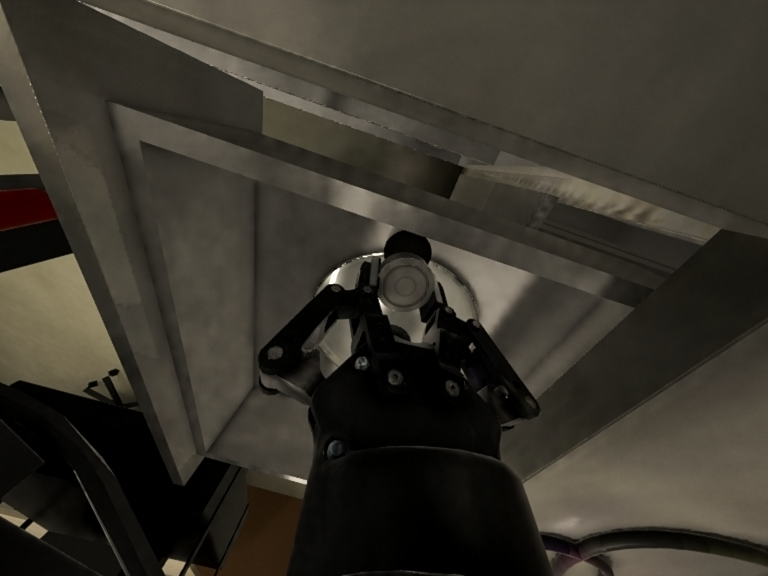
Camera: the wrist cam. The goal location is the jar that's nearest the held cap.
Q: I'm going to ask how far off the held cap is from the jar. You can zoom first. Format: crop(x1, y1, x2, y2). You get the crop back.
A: crop(330, 220, 470, 360)
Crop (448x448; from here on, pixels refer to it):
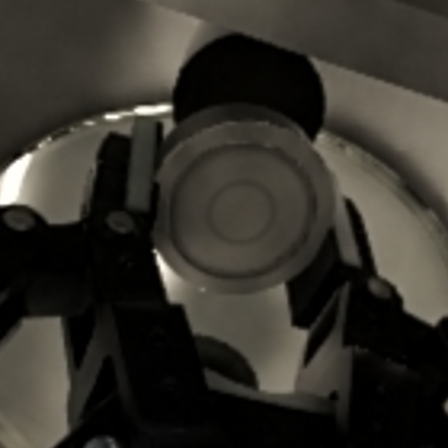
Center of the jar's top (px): [247, 108]
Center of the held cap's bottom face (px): [233, 189]
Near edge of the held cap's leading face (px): [238, 103]
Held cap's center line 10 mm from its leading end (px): [239, 207]
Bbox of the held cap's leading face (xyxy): [145, 103, 320, 267]
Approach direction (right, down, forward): [0.11, -0.48, 0.87]
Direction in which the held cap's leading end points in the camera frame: [-0.06, -0.43, 0.90]
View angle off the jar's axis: 20.3°
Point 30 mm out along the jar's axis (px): [245, 154]
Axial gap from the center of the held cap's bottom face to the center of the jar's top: 33 mm
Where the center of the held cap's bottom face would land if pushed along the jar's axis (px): [237, 135]
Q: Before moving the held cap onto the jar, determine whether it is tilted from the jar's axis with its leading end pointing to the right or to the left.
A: Left
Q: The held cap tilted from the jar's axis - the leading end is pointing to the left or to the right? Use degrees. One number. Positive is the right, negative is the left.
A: -9.5
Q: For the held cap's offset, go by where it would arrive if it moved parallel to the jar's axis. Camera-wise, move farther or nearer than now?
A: Nearer
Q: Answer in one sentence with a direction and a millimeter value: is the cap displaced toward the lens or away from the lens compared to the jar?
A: It is displaced 8 mm away from the lens.
